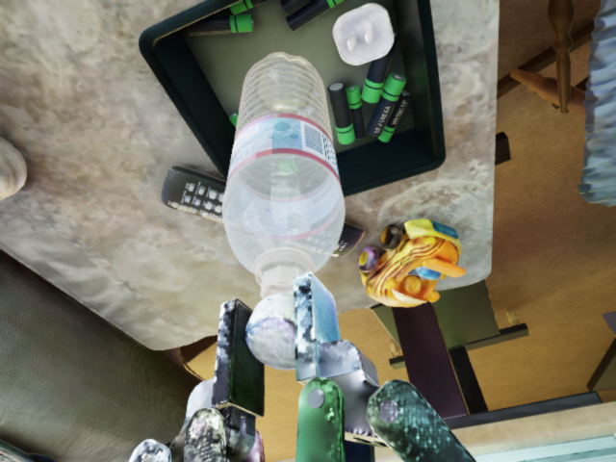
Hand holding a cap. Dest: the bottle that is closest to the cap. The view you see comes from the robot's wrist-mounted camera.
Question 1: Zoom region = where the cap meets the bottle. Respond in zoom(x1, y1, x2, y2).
zoom(180, 180, 380, 380)
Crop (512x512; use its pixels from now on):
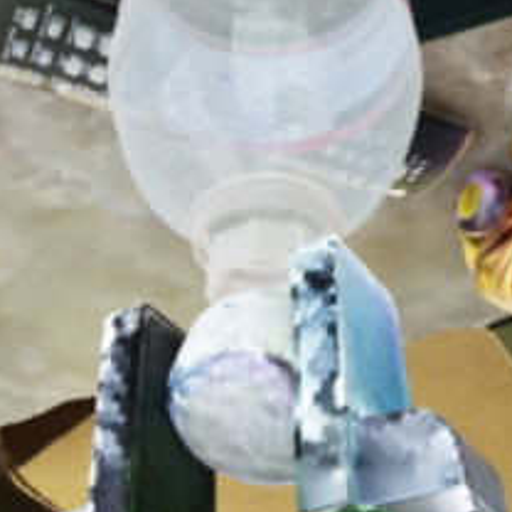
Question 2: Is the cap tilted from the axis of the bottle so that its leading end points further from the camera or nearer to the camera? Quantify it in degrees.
further, 24°
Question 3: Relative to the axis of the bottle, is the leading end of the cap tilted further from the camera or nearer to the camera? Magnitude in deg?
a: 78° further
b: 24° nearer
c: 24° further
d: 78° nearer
c
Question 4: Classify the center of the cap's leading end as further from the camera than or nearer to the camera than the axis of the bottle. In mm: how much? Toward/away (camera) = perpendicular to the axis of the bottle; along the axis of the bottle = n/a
nearer, 13.4 mm
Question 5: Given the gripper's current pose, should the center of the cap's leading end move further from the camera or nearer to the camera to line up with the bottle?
further
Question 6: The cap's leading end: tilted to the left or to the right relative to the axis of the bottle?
right
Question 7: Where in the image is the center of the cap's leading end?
(272, 368)
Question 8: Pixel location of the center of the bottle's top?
(267, 291)
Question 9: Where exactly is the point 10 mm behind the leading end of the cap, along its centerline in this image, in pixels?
(257, 412)
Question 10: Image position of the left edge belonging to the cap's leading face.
(184, 358)
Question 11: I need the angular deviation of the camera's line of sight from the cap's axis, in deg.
38°
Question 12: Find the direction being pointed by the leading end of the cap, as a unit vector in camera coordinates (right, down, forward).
[0.16, -0.37, 0.91]
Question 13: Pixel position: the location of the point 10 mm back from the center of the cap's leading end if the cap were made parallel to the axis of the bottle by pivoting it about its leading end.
(273, 432)
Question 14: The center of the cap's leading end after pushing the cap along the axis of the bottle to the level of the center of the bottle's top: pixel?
(271, 244)
